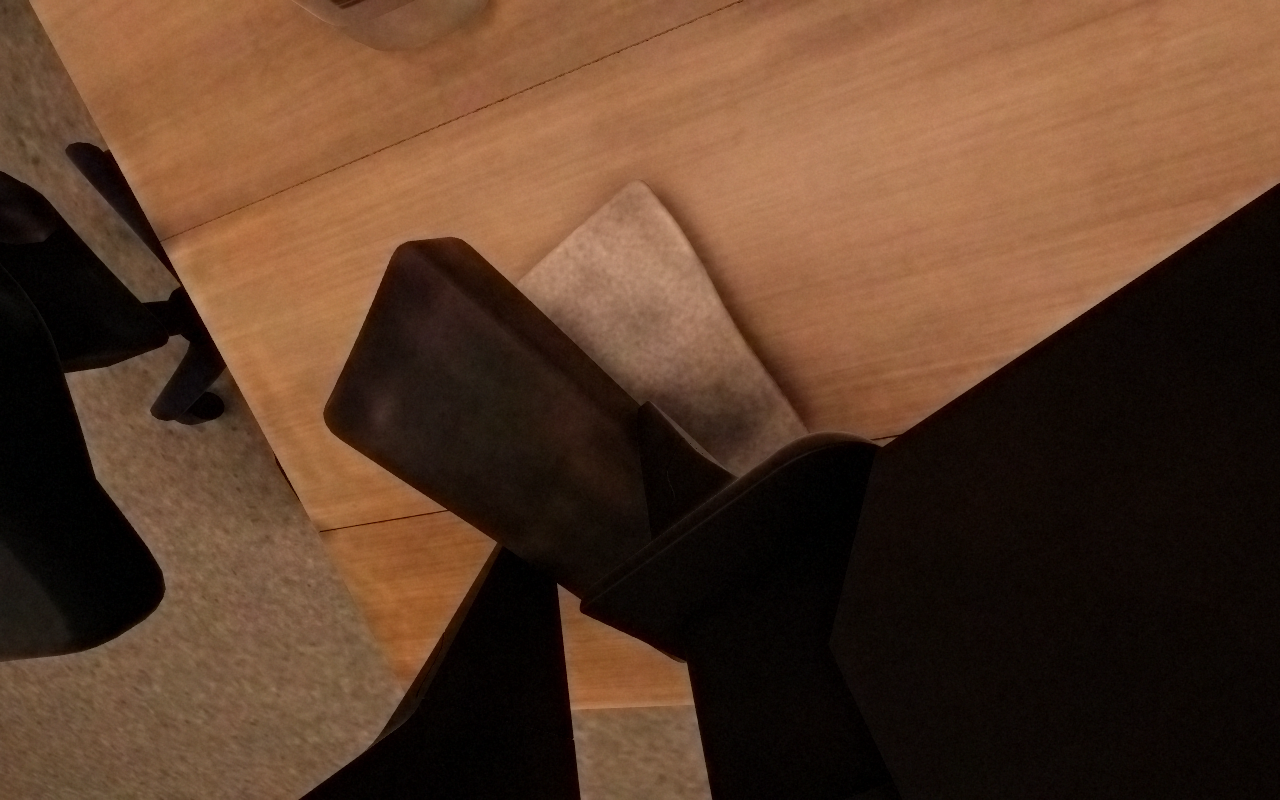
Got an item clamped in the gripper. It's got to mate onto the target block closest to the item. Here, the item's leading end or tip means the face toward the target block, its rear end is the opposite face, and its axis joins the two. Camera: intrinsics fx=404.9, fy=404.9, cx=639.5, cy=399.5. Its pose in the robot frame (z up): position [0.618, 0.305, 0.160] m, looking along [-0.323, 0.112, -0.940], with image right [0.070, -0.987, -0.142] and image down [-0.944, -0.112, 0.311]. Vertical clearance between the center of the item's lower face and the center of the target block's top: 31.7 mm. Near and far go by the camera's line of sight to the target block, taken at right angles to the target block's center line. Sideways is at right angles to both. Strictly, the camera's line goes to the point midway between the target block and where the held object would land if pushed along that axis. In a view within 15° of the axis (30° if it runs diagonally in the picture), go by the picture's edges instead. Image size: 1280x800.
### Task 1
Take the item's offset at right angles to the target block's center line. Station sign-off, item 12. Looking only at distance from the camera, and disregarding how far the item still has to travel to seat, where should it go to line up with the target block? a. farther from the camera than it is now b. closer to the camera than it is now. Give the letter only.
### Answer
b
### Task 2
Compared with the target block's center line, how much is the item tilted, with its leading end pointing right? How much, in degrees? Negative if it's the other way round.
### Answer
-11
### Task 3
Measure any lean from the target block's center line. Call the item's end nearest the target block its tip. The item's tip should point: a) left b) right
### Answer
b
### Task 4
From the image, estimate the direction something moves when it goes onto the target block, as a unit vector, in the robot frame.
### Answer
[0.00, 0.00, -1.00]
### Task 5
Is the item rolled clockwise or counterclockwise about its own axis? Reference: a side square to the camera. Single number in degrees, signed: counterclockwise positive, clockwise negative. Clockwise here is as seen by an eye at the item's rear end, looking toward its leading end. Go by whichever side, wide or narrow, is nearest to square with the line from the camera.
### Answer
-34
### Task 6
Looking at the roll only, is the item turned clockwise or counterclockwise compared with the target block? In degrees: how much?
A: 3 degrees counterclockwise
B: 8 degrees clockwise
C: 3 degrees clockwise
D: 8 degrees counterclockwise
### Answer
D
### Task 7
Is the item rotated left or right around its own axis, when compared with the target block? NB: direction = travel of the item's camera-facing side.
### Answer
Left
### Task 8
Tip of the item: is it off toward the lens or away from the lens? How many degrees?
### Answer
Toward the lens, 3°
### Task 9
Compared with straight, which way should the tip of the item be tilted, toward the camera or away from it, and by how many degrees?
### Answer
Away from the camera, 3°
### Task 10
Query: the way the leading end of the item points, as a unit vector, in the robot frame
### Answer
[0.12, 0.16, -0.98]
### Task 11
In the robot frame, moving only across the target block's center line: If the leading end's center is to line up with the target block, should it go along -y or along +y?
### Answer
-y
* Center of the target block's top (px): [654, 380]
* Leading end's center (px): [591, 457]
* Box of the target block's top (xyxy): [485, 172, 824, 536]
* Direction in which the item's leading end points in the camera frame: [-0.01, -0.43, 0.90]
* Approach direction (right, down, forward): [0.14, -0.31, 0.94]
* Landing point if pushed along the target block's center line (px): [612, 420]
